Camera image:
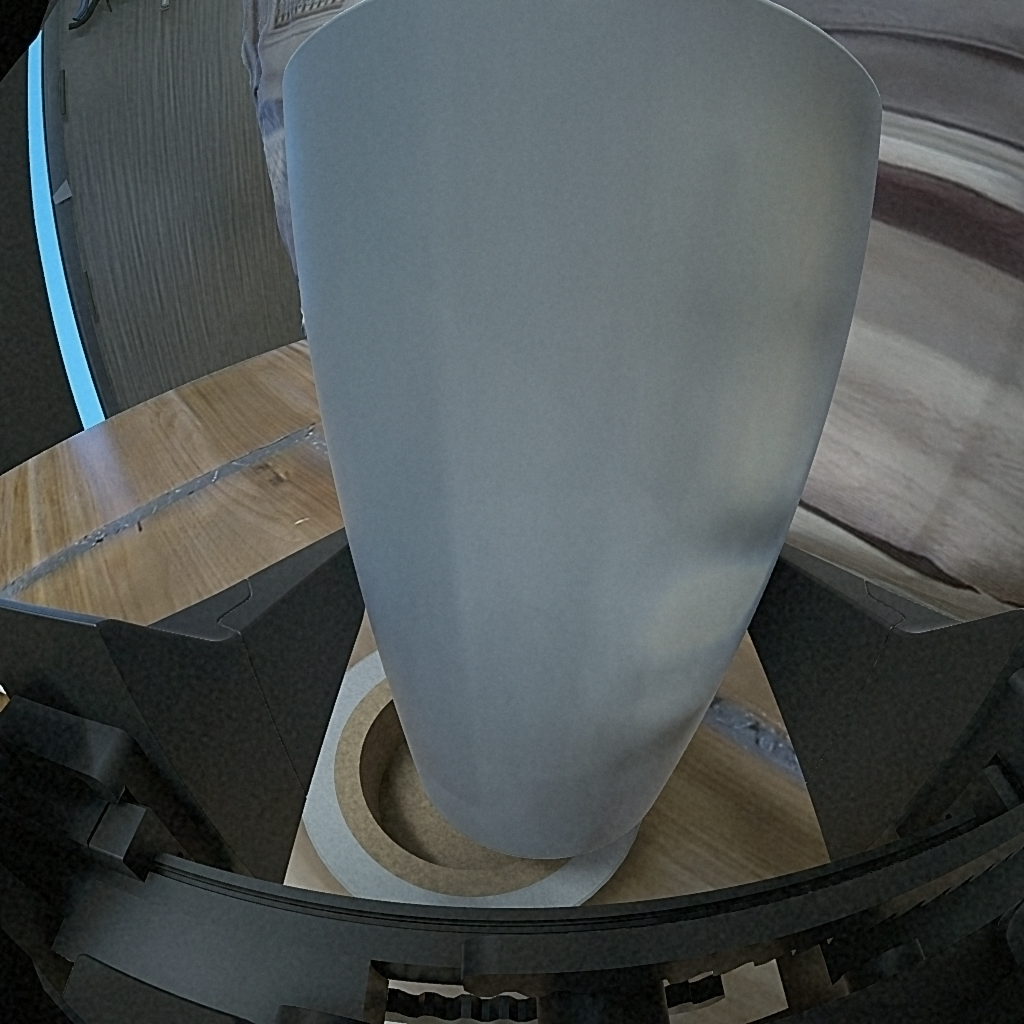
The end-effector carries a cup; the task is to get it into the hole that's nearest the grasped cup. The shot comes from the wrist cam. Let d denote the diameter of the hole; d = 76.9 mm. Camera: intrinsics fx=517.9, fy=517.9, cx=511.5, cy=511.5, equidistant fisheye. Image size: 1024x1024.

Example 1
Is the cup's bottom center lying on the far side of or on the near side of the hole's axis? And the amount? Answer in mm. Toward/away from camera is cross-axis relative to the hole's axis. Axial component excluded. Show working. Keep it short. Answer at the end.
Bottom at (542, 748), hole at (471, 762)
Gap along the axis ≈ 29.2 mm
Pushed straight in, it lands at (534, 783)
Its miss has a component of 17.0 px to the near side
Scale that way ≈ 2.65 px/mm
Offset = 17.0 / 2.65 = 6.4 mm
Answer: Near side, 6.4 mm

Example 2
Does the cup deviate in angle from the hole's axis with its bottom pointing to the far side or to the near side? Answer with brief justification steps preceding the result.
If it were straight, the cup would be seen about 25° from end-on
It's seen about 35° from end-on
Its rear end leans 35 - 25 = 10° to the far side, so its bottom points to the near side
Answer: Near side

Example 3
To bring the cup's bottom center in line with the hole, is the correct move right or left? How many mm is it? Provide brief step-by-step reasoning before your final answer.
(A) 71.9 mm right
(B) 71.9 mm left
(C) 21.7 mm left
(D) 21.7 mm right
Bottom at (542, 748), hole at (471, 762)
Gap along the axis ≈ 29.2 mm
Pushed straight in, it lands at (534, 783)
Its miss has a component of 64.8 px right
Scale that way ≈ 2.98 px/mm
Offset = 64.8 / 2.98 = 21.7 mm
Answer: C

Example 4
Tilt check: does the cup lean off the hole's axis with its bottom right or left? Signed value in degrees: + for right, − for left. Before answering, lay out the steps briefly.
Bottom at (542, 748)
50 mm back along its center line: (554, 619)
If it were straight, that would be at (562, 650)
The difference has a component of 7.3 px left
At about 4.59 px/mm, that's 7.3 / 4.59 = 1.6 mm
Its rear end leans asin(1.6 / 50) = 2° that way, so its bottom points right
Answer: 2
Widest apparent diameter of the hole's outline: 224 px
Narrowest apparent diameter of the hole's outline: 198 px
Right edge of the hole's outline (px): (583, 768)
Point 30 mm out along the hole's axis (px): (468, 723)
